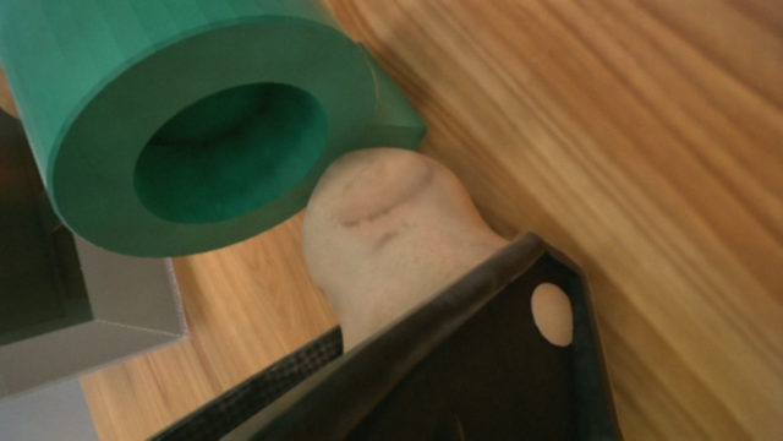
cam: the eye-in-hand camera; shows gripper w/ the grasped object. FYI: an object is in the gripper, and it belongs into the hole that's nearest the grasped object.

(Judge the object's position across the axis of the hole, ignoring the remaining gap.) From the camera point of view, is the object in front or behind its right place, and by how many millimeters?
Behind, 14.7 mm
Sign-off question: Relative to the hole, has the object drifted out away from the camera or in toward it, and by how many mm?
Out away from the camera, 14.7 mm
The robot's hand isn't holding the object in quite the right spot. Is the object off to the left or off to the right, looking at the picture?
It's off to the right.
